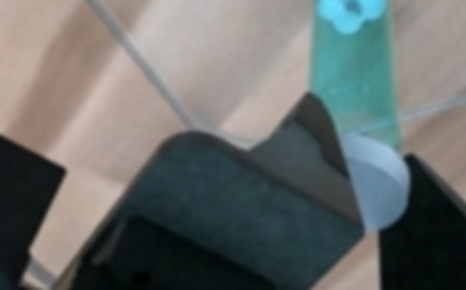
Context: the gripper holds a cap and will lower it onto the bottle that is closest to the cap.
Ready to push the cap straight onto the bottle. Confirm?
Not yet. Tilt the cap's tail end 8° right, pivoting on its leading end. Shift the cap 0.6 mm right and 2.6 mm to the far side. Then push it straight on.
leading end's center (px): (350, 173)
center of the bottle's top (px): (353, 144)
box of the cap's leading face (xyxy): [292, 132, 410, 210]
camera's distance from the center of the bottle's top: 18.3 cm
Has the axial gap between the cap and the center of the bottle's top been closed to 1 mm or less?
no
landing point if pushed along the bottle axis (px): (350, 136)
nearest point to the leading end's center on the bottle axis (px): (353, 181)
